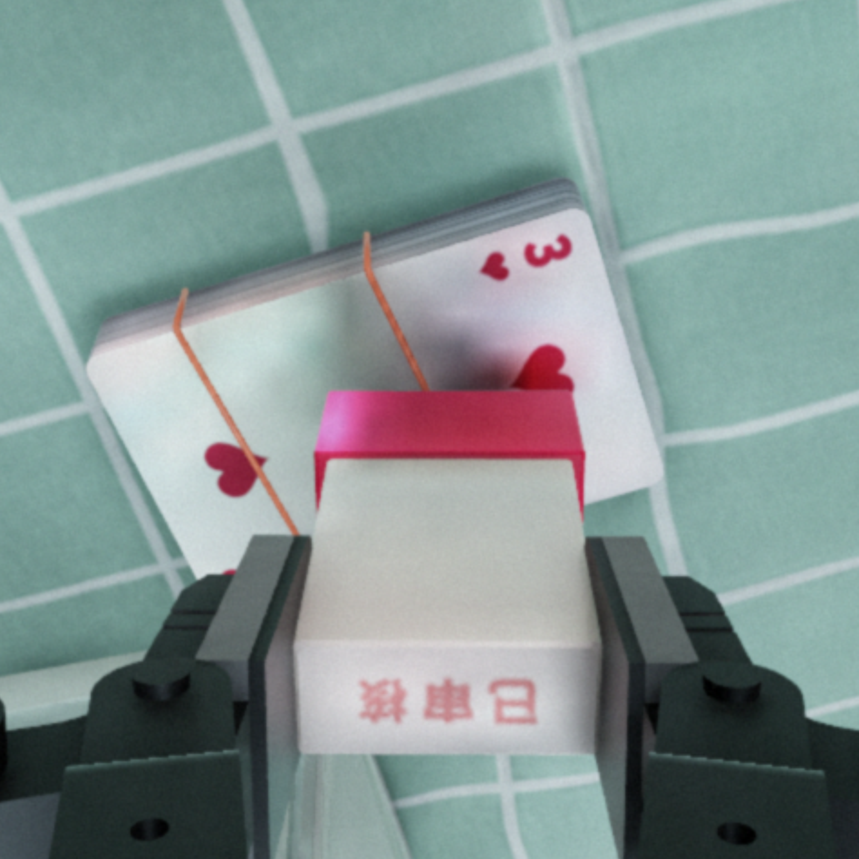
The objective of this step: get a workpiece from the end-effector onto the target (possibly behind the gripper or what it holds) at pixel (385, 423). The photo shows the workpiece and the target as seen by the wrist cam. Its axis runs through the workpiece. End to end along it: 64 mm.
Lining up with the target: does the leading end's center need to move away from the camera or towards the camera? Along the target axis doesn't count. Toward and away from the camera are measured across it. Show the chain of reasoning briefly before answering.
Leading end at (450, 441), target at (385, 423)
Gap along the axis ≈ 14.7 mm
Pushed straight on, it lands at (444, 391)
Its miss has a component of 27.6 px towards the camera
Scale that way ≈ 5.09 px/mm
Offset = 27.6 / 5.09 = 5.4 mm
Answer: away
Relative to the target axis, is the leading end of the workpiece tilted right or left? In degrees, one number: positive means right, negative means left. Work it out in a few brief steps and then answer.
Leading end at (450, 441)
50 mm back along its center line: (448, 627)
If it were straight, that would be at (475, 674)
The difference has a component of 24.5 px left
At about 8.34 px/mm, that's 24.5 / 8.34 = 2.9 mm
Its tail end leans asin(2.9 / 50) = 3° that way, so its leading end points right
Answer: +3
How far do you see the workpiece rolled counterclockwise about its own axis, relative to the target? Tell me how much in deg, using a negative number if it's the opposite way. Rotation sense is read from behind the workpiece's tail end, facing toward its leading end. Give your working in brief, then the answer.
Across its leading end, its midline runs from (329, 441) to (571, 441)
Matched to the target, that would run from (336, 474) to (566, 407)
So it's rolled about 18° clockwise
Answer: -18
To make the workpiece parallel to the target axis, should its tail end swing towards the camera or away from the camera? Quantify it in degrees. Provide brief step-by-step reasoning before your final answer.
Leading end at (450, 441)
50 mm back along its center line: (448, 627)
If it were straight, that would be at (475, 674)
The difference has a component of 45.3 px towards the camera
At about 6.3 px/mm, that's 45.3 / 6.3 = 7.2 mm
Its tail end leans asin(7.2 / 50) = 8° that way, so its leading end points away from the camera
Answer: 8° away
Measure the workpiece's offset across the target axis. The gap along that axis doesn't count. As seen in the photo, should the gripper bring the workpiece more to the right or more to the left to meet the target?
It should bring it more to the left.
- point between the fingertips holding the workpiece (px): (447, 632)
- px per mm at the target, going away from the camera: 5.0
